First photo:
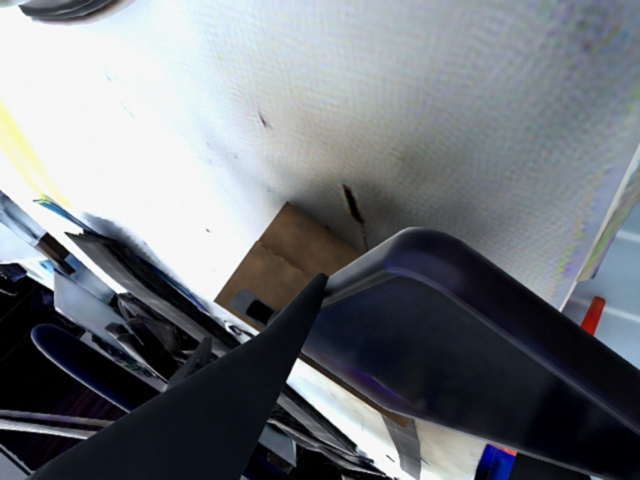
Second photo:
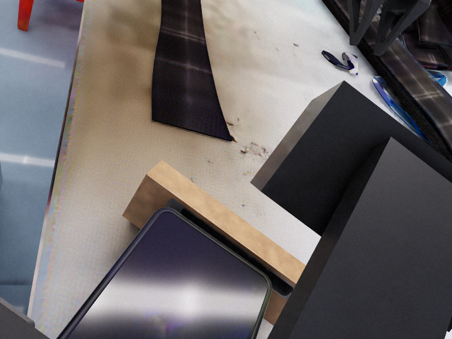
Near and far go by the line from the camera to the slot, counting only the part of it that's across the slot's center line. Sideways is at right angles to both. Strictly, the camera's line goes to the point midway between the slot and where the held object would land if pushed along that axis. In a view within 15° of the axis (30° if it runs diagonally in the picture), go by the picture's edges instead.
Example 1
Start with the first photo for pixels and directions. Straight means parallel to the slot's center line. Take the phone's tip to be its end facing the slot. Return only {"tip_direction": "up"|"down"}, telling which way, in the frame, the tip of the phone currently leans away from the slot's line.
{"tip_direction": "down"}
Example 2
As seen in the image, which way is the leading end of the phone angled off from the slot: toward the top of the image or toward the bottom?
bottom
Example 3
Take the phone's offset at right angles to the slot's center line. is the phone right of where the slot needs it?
yes
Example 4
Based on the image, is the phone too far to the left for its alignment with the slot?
No
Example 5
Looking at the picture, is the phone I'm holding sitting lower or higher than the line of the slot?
lower
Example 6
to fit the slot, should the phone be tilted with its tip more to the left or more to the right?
right
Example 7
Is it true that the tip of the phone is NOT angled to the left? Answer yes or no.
no
